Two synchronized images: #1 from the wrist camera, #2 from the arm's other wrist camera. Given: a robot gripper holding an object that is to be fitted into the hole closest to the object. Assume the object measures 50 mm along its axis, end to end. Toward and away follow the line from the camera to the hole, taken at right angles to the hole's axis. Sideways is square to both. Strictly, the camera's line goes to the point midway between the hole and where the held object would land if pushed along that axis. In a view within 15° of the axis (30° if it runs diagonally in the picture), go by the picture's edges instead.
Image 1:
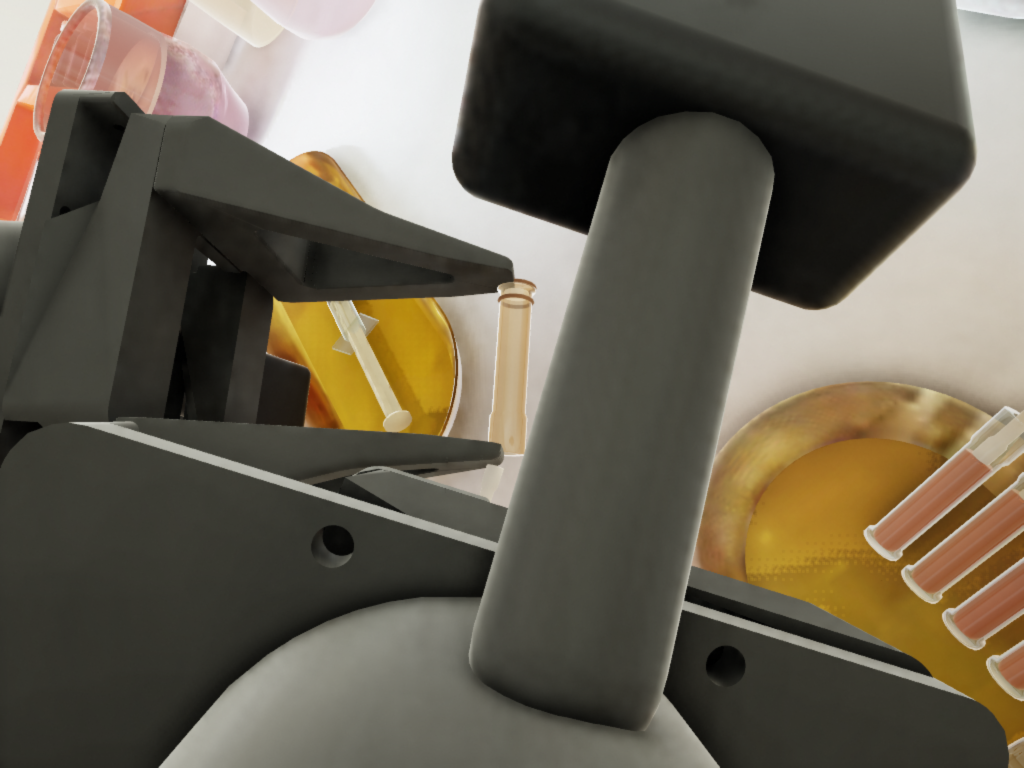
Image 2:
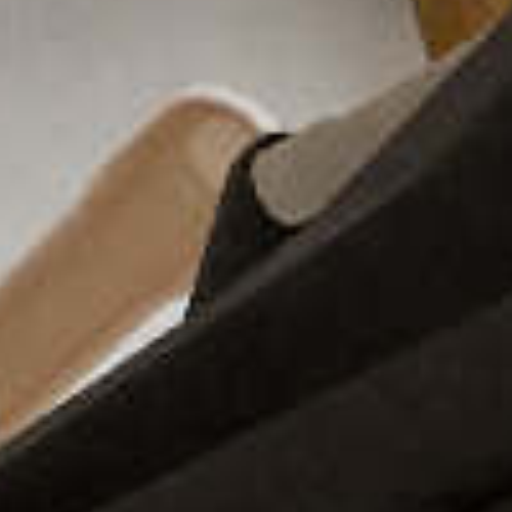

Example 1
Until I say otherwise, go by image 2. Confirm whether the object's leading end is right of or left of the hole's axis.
right
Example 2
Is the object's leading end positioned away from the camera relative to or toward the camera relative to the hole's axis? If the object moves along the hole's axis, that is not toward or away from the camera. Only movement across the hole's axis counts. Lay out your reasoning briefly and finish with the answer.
Image 2: leading end at (275, 191), hole at (225, 157)
Image 1: leading end at (495, 465), hole at (506, 453)
Let g be the gap along the axis, d the offset away from image 2's camera, and s the offset to the right in image 2
s ≈ 3.2 mm
In image 2 it looks 0.6 mm out along the axis: 0.69 g + 0.72 d - 0.01 s = 0.6
In image 1 it looks 3.0 mm out along the axis: 0.99 g + 0.1 d - 0.03 s = 3.0
Solving: g = 3.4 mm, d = -2.3 mm
Answer: toward
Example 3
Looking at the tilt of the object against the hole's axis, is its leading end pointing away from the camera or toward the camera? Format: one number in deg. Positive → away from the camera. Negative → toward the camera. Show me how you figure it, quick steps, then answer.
If it were straight, the object would be seen about 44° from end-on
It's seen about 59° from end-on
Its back end leans 59 - 44 = 15° away from the camera, so its leading end points toward the camera
Answer: -15
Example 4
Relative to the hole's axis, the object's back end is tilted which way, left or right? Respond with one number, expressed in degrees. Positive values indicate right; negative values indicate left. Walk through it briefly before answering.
Leading end at (275, 191)
10 mm back along its center line: (415, 108)
If it were straight, that would be at (368, 94)
The difference has a component of 44.1 px right
At about 19.34 px/mm, that's 44.1 / 19.34 = 2.3 mm
Its back end leans asin(2.3 / 10) = 13° that way, so its leading end points left
Answer: 13
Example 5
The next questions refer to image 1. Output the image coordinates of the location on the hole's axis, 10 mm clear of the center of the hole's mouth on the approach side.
(505, 495)
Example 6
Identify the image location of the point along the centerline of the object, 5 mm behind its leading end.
(489, 485)
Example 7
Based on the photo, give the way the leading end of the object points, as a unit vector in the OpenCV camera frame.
[0.31, -0.95, 0.03]
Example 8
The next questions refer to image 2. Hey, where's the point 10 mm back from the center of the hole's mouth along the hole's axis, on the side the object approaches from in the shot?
(314, 62)
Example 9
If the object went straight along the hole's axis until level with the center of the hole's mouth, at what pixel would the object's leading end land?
(245, 222)
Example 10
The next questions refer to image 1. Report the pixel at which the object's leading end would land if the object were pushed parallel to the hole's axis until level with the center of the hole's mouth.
(496, 451)
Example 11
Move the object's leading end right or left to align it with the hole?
right
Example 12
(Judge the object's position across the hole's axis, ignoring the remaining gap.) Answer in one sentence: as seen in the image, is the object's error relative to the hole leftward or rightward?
Its error is leftward.
